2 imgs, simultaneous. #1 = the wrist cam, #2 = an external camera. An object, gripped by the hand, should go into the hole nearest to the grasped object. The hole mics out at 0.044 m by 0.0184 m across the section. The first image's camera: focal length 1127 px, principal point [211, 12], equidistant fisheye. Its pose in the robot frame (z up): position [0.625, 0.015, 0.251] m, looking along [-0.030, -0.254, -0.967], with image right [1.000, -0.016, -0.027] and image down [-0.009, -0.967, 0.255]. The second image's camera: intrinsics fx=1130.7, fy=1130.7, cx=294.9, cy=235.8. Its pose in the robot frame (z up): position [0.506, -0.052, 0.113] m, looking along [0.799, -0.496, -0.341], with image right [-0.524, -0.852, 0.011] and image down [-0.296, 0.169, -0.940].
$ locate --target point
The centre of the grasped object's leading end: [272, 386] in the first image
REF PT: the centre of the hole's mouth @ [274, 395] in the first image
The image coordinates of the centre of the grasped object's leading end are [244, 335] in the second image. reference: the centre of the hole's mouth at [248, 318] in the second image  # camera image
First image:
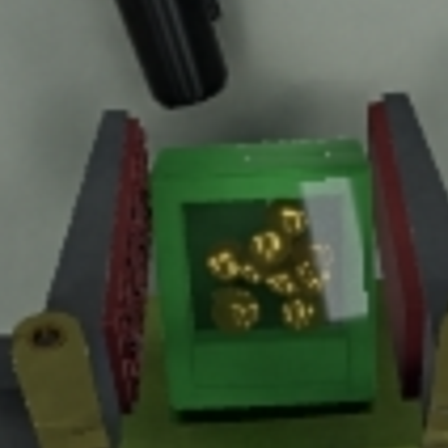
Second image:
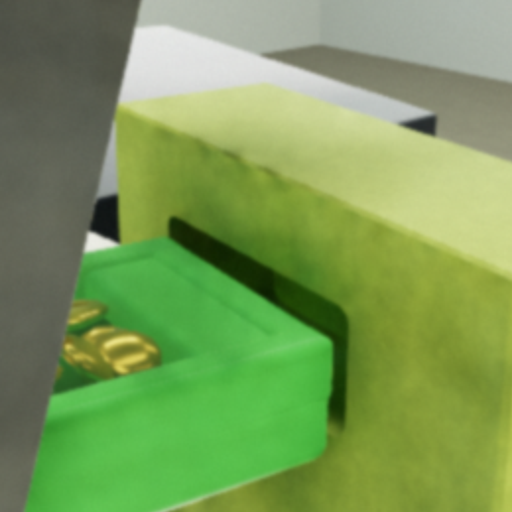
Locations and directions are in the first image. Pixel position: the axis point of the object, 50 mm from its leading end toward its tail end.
[260, 174]
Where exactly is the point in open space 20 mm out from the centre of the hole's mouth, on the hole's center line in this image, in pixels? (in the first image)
[268, 315]
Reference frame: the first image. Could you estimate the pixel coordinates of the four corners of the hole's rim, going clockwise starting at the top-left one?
[173, 377], [373, 364], [381, 411], [168, 425]
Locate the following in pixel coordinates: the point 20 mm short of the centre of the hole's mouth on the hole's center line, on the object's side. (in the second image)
[118, 354]
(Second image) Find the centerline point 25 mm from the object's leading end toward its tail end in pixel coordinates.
[76, 380]
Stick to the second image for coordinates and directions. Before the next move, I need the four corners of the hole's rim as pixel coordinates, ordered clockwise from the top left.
[167, 212], [348, 311], [344, 444], [170, 324]
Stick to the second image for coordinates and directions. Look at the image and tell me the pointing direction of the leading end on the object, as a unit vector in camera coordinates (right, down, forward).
[0.82, -0.18, 0.54]
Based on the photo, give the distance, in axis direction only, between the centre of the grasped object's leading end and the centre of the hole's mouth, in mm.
1 mm
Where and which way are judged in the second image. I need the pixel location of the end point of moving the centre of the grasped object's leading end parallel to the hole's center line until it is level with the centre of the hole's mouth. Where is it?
[249, 334]
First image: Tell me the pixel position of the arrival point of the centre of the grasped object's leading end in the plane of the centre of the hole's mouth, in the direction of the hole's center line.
[272, 389]
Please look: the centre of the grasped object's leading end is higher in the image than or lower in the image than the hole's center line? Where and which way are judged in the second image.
lower
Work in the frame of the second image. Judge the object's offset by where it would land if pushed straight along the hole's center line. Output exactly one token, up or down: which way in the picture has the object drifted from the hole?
down
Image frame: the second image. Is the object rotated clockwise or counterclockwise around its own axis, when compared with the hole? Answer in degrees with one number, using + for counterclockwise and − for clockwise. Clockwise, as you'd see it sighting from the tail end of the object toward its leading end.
-1
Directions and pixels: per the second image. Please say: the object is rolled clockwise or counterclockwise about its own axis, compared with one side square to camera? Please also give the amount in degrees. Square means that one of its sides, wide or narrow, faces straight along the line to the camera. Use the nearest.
clockwise, 30°
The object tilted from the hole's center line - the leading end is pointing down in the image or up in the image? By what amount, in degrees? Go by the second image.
down, 1°
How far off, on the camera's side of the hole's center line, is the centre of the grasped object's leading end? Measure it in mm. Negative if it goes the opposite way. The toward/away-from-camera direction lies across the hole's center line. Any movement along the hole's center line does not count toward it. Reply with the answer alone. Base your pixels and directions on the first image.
-2
